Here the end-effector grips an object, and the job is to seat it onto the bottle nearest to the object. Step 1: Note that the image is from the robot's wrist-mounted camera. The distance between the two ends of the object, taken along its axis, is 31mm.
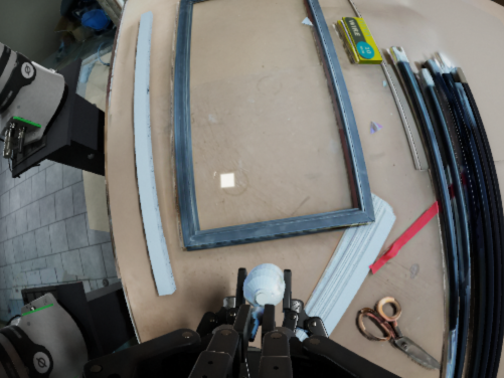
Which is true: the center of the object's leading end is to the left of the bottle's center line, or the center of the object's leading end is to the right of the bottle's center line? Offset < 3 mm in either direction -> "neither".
neither

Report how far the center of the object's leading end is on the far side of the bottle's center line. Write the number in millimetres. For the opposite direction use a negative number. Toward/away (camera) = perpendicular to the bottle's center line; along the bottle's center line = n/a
3.9

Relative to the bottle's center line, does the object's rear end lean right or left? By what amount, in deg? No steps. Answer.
left, 1°

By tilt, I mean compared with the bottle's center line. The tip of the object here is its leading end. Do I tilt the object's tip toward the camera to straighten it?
No.

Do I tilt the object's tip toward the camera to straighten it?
No.

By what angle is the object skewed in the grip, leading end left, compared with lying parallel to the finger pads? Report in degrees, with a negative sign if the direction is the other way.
-3

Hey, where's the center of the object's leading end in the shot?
[257, 315]

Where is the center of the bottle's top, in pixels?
[261, 299]

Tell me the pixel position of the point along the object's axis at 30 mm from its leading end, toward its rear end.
[251, 337]

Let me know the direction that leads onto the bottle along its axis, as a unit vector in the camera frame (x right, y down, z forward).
[-0.02, 0.02, 1.00]

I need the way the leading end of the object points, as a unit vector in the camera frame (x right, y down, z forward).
[0.03, -0.09, 1.00]

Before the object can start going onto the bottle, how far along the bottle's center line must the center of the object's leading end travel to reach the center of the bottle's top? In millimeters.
Unclear at this size: about 20 to 40 mm. A closer look would help.

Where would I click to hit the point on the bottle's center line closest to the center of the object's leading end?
[259, 309]

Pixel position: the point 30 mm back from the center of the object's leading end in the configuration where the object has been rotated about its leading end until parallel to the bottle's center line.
[253, 333]

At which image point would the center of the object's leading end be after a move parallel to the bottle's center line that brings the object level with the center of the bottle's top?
[260, 303]
